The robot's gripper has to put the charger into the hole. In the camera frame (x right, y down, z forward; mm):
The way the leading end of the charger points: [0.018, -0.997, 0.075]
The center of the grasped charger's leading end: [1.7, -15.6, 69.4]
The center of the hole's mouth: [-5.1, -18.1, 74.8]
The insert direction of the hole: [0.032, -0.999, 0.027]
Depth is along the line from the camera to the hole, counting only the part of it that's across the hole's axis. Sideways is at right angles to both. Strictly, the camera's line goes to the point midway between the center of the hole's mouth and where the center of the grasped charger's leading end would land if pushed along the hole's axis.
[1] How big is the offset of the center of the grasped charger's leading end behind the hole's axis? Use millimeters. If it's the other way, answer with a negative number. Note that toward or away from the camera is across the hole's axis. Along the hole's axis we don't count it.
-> -5.6
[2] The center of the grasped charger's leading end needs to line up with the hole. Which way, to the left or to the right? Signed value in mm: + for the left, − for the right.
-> 6.8
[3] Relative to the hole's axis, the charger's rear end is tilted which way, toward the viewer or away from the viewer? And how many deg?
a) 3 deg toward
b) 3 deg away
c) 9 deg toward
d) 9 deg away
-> a
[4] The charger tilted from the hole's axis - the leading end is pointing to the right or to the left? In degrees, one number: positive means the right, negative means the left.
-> -1
